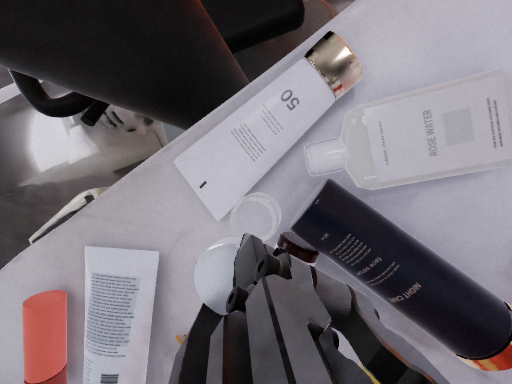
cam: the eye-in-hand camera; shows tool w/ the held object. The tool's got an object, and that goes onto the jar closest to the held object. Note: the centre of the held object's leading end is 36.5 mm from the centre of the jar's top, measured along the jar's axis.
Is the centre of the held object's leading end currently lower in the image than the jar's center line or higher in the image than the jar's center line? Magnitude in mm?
lower, 18.0 mm
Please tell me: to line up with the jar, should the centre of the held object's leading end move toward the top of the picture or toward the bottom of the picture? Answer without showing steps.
up
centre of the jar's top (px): (251, 221)
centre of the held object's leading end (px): (235, 270)
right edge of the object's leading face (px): (269, 273)
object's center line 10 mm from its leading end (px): (229, 278)
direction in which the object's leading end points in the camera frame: [0.18, -0.04, 0.98]
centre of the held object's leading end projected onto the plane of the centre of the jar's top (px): (251, 247)
